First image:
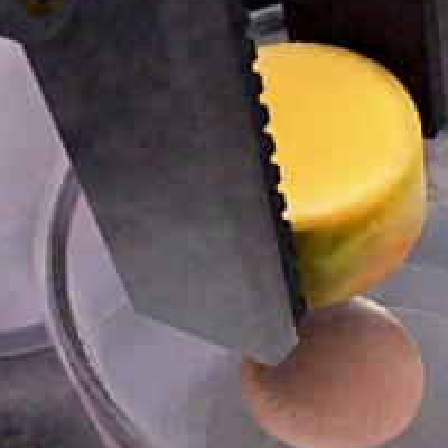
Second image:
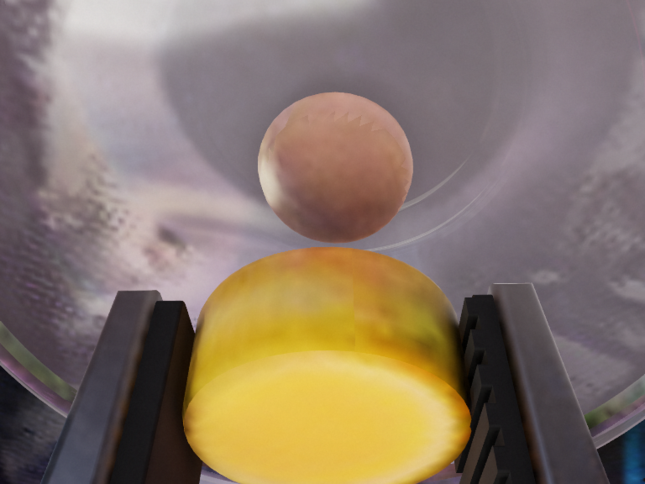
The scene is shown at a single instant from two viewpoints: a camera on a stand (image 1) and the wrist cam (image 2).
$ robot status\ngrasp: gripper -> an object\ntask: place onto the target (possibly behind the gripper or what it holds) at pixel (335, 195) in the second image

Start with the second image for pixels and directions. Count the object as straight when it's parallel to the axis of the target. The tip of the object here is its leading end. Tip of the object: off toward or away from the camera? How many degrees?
Toward, 5°
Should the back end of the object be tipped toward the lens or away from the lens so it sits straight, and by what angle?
Toward the lens, 5°
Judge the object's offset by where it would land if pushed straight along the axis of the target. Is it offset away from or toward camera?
Away
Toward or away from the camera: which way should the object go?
Toward the camera
